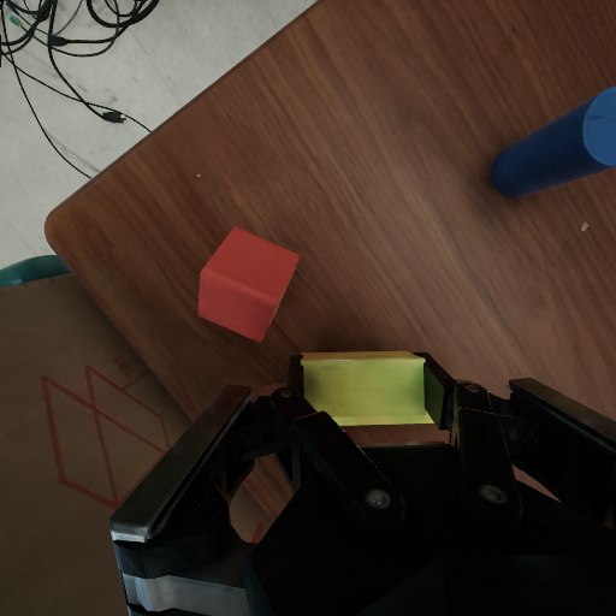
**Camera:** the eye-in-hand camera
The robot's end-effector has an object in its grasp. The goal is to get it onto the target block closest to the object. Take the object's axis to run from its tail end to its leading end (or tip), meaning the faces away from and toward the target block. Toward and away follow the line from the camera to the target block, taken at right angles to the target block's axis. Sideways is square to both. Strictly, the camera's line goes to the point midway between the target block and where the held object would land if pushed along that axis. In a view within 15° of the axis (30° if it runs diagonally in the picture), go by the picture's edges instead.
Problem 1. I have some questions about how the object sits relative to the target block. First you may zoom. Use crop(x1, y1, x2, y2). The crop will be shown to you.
crop(220, 220, 520, 520)
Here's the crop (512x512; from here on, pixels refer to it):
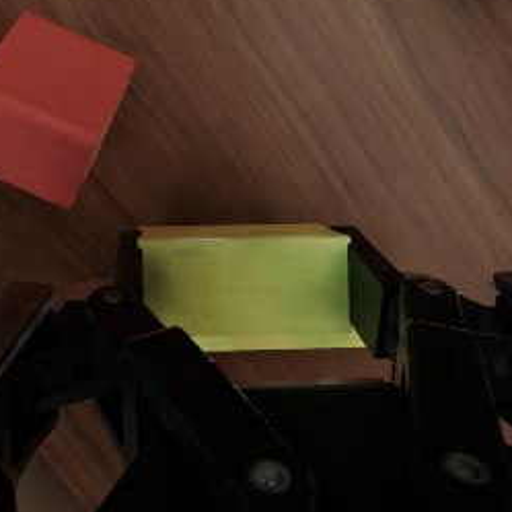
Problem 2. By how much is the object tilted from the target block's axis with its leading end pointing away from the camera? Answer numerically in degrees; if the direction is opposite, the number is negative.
7
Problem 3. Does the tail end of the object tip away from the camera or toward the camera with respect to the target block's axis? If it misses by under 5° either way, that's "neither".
toward
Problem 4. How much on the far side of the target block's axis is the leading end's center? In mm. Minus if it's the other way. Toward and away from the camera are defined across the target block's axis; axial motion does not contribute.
-20.1
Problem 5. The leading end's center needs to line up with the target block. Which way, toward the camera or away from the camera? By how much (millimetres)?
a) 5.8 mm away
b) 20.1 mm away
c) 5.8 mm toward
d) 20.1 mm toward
b
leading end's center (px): (228, 265)
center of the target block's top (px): (252, 311)
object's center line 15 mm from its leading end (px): (236, 277)
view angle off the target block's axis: 27°
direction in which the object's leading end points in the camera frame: [-0.02, -0.01, 1.00]
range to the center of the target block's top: 19.7 cm
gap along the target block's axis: 3.6 mm
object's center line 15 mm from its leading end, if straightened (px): (236, 283)
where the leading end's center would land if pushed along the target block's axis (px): (226, 262)
